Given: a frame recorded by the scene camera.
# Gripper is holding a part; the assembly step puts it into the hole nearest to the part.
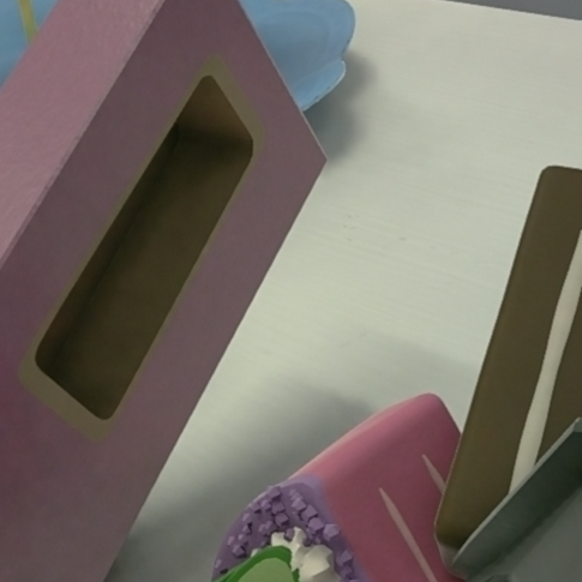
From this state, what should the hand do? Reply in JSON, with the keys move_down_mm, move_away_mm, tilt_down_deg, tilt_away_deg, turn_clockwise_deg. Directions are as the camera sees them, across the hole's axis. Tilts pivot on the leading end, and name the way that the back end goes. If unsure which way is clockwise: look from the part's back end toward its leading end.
{"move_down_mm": -3.9, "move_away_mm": -2.9, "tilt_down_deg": 3, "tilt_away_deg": -10, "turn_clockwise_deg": 1}
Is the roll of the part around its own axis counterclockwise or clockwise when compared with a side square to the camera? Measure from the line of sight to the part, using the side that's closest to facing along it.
clockwise
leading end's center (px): (491, 364)
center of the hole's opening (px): (154, 245)
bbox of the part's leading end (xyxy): [424, 165, 545, 568]
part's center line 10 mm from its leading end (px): (553, 379)
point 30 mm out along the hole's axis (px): (282, 280)
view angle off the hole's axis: 52.3 degrees
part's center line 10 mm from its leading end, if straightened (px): (550, 381)
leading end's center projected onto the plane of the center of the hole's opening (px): (157, 267)
